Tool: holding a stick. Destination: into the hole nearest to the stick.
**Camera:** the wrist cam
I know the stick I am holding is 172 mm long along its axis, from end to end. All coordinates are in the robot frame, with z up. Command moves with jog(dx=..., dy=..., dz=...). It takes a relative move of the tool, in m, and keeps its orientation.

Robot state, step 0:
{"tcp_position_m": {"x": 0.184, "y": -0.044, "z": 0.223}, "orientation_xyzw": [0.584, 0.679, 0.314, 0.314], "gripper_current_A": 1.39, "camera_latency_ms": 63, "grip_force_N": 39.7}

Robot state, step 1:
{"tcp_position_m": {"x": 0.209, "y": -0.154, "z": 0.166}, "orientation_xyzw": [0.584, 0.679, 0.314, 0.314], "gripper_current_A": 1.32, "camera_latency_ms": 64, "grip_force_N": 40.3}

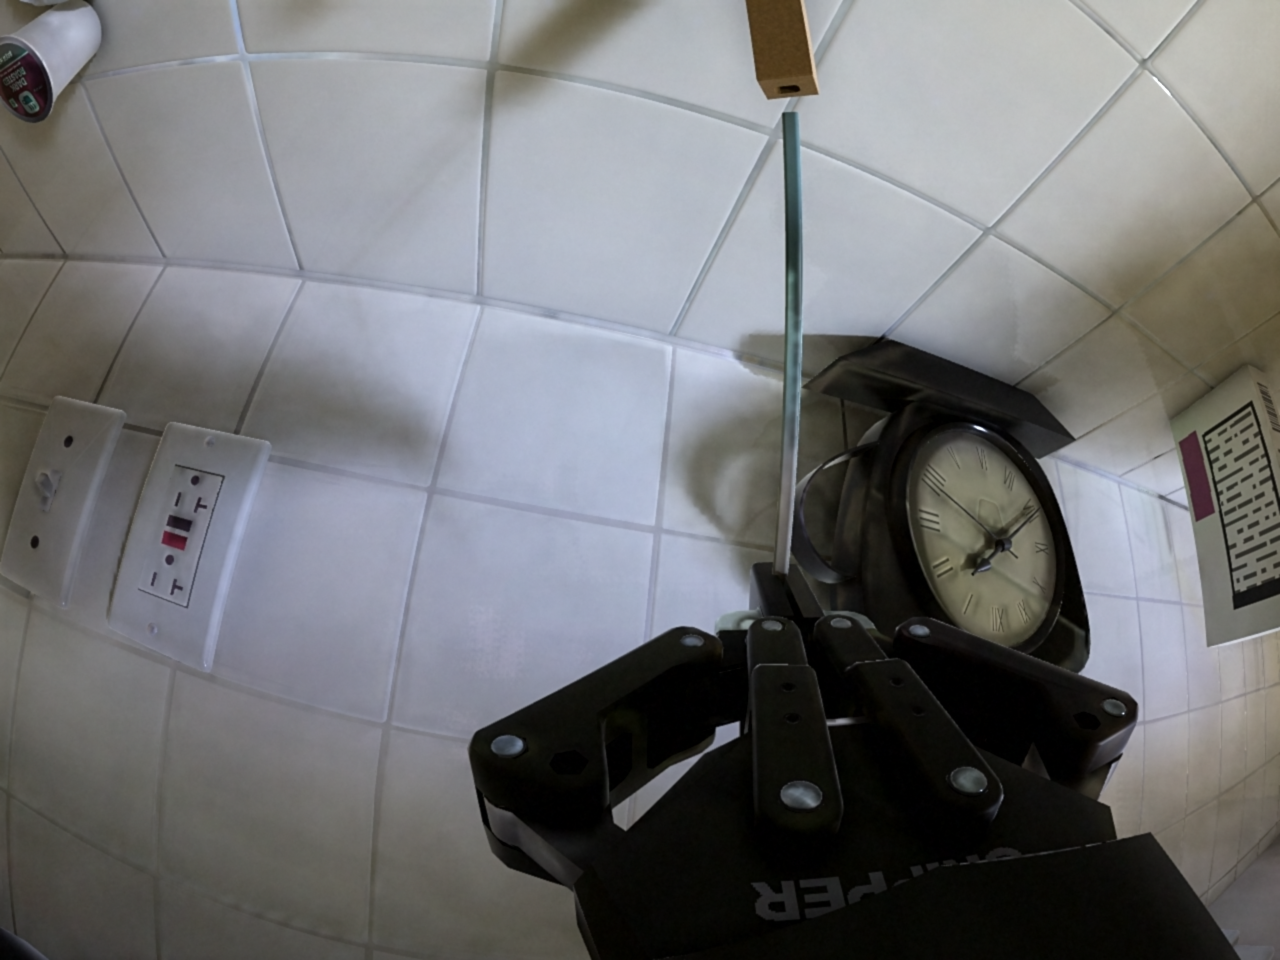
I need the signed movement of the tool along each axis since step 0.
{"x": 0.025, "y": -0.110, "z": -0.057}
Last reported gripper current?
1.32 A
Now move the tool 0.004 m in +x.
jog(dx=0.004, dy=0.000, dz=0.000)
